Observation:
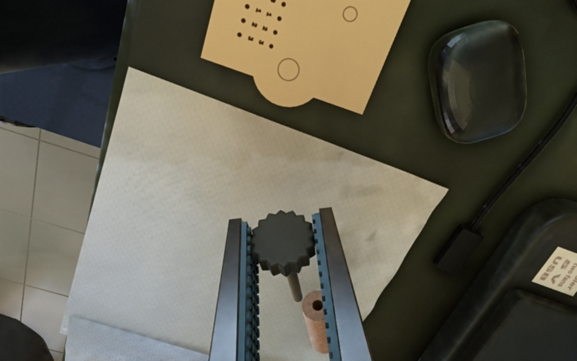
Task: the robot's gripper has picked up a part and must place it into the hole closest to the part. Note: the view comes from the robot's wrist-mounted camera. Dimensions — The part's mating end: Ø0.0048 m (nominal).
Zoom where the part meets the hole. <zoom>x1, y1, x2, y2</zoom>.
<zoom>260, 250, 370, 360</zoom>
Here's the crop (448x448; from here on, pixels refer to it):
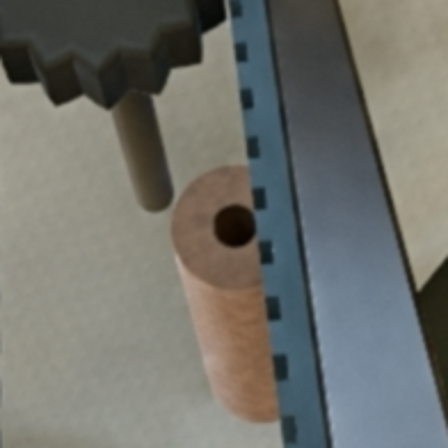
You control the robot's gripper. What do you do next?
Swing the part's back end 2.6° further from the camera, pivoting on its leading end. Move the part 9.2 mm to the right and 4.2 mm further from the camera. Then slide it straight in.
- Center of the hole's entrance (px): (235, 225)
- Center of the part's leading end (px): (155, 194)
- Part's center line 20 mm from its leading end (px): (137, 127)
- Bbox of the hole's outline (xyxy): [213, 205, 256, 247]
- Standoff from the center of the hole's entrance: 24.4 mm
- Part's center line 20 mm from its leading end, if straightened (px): (135, 119)
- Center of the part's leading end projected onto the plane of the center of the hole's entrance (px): (175, 271)
